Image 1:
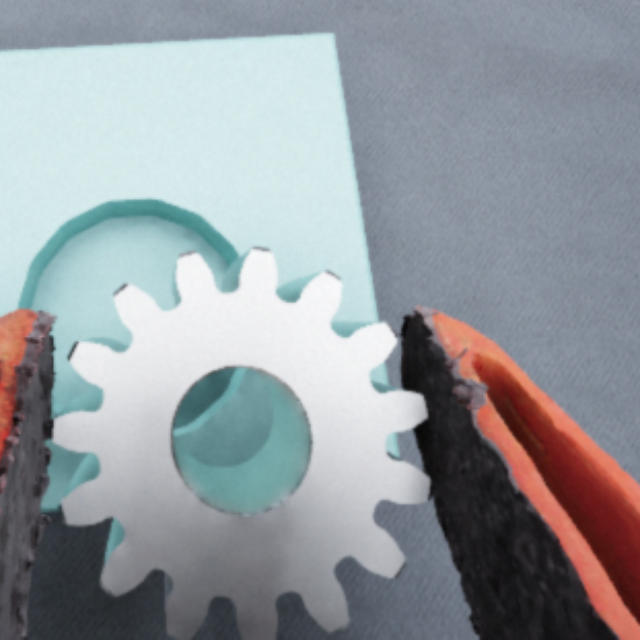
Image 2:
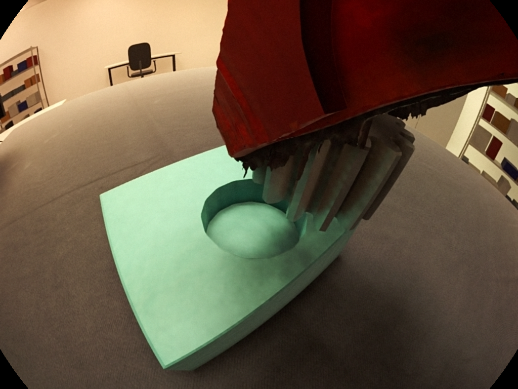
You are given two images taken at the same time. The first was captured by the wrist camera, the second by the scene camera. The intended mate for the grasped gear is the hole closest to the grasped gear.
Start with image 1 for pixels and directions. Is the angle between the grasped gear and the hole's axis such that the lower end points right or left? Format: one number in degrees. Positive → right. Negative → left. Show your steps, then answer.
Lower end at [221, 411]
20 mm back along its center line: [235, 431]
If it were straight, that would be at [239, 417]
The difference has a component of 3.9 px left
At about 8.5 px/mm, that's 3.9 / 8.5 = 0.5 mm
Its back end leans asin(0.5 / 20) = 1° that way, so its lower end points right
Answer: 1
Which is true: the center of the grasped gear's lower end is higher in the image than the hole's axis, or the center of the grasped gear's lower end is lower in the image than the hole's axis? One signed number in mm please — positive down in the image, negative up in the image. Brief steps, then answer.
Lower end at [221, 411], hole at [137, 315]
Gap along the axis ≈ 22.8 mm
Pushed straight in, it lands at [207, 405]
Its miss has a component of 90.8 px down in the image
Scale that way ≈ 5.9 px/mm
Offset = 90.8 / 5.9 = 15.4 mm
Answer: 15.4
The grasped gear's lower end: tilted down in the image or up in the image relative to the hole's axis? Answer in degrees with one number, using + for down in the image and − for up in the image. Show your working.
Lower end at [221, 411]
20 mm back along its center line: [235, 431]
If it were straight, that would be at [239, 417]
The difference has a component of 13.6 px down in the image
At about 9.09 px/mm, that's 13.6 / 9.09 = 1.5 mm
Its back end leans asin(1.5 / 20) = 4° that way, so its lower end points up in the image
Answer: -4
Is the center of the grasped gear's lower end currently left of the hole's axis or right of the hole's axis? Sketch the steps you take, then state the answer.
Lower end at [221, 411], hole at [137, 315]
Gap along the axis ≈ 22.8 mm
Pushed straight in, it lands at [207, 405]
Its miss has a component of 68.6 px right
Scale that way ≈ 5.67 px/mm
Offset = 68.6 / 5.67 = 12.1 mm
Answer: Right
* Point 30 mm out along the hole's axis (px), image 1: [137, 297]
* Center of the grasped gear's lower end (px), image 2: [317, 177]
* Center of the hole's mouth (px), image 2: [254, 211]
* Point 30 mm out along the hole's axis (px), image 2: [260, 145]
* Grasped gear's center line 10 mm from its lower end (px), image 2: [326, 152]
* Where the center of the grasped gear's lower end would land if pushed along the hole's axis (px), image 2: [302, 223]
